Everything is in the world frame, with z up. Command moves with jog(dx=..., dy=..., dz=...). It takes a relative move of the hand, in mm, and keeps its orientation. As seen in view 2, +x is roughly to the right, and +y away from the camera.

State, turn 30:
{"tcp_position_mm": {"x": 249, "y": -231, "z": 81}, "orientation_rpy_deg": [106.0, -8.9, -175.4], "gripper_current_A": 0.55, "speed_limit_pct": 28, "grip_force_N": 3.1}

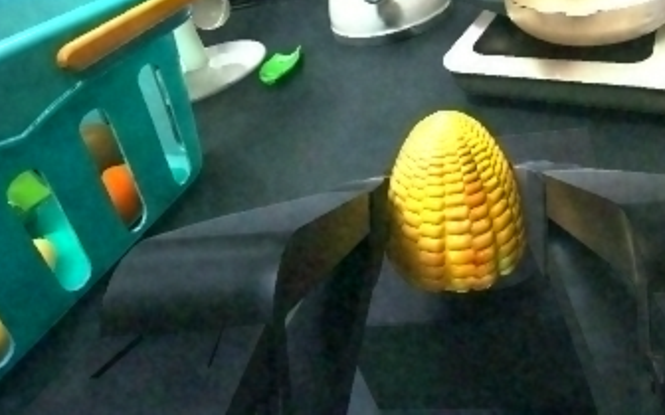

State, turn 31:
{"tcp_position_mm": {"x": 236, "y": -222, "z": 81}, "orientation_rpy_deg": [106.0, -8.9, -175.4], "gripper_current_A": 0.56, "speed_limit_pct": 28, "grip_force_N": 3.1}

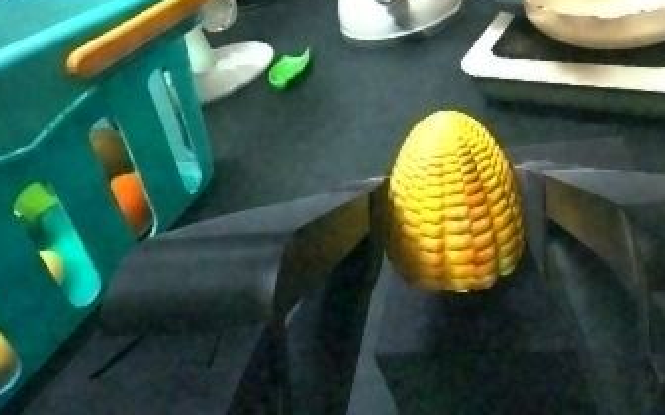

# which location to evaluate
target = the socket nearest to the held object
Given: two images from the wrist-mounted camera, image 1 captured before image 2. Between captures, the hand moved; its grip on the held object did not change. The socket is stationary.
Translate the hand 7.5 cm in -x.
jog(dx=-75, dy=0, dz=0)
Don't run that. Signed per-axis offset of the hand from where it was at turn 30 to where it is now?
{"x": -13, "y": 9, "z": 0}
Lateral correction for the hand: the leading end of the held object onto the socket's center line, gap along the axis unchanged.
jog(dx=19, dy=13, dz=0)
